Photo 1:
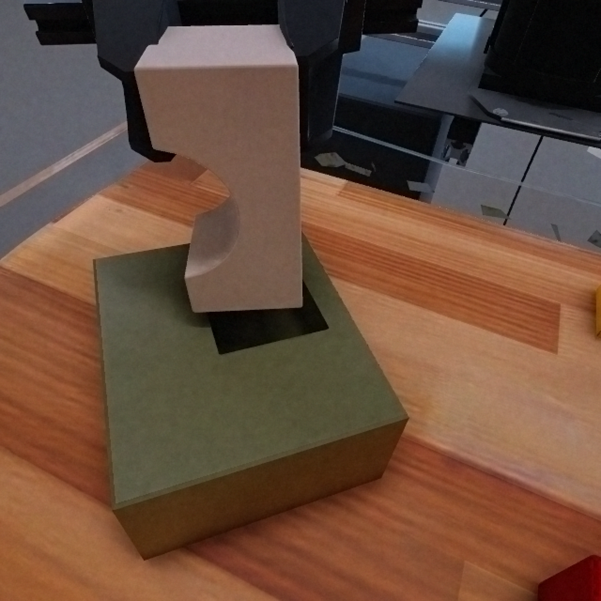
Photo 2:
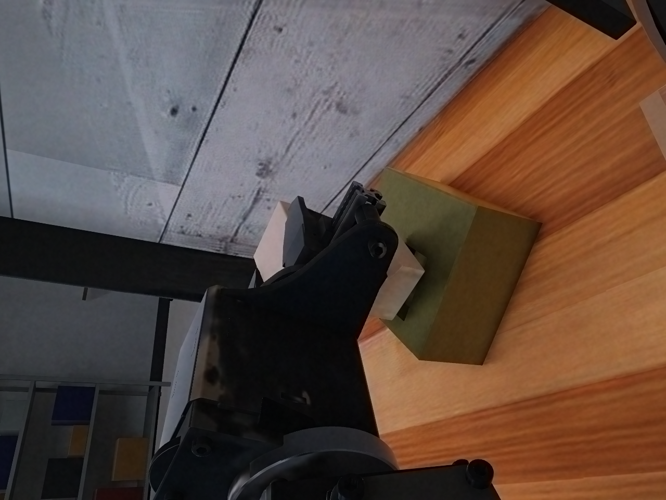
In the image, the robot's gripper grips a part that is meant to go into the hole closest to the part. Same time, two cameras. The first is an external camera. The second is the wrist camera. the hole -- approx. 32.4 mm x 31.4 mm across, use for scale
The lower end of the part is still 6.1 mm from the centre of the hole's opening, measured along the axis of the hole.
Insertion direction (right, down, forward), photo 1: [-0.06, 0.69, 0.72]
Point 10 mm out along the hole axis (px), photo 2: (381, 274)
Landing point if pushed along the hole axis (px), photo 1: (248, 291)
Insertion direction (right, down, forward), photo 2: [0.88, 0.17, 0.44]
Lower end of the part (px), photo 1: (248, 276)
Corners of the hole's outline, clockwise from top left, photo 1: (196, 278), (293, 259), (329, 328), (219, 355)
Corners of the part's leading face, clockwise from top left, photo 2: (398, 232), (426, 270), (392, 321), (368, 280)
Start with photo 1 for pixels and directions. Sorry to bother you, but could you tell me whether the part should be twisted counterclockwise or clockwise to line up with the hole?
Counterclockwise
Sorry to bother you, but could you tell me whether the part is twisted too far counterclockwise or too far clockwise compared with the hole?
Clockwise
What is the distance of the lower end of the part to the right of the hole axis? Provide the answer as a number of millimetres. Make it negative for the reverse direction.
-3.5
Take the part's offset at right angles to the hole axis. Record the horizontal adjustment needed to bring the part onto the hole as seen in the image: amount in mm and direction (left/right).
3.5 mm right
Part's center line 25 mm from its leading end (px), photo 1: (241, 203)
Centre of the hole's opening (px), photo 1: (260, 302)
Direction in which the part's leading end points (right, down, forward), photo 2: [0.85, 0.18, 0.50]
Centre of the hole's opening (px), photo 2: (398, 277)
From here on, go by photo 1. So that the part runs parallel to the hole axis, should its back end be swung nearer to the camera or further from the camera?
Nearer
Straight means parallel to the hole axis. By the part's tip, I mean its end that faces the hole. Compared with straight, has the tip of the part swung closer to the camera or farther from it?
closer
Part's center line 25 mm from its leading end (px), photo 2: (350, 267)
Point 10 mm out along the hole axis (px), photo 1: (260, 278)
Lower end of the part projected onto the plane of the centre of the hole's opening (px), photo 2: (405, 278)
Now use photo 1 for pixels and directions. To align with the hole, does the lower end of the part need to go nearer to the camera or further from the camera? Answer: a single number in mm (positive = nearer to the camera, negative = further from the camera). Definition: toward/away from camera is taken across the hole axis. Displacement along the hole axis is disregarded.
4.9
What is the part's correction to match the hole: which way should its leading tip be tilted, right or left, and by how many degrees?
Left, 3 degrees
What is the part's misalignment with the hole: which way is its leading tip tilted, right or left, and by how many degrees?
Right, 3 degrees
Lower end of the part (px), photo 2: (395, 276)
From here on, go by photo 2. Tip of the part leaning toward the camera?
No
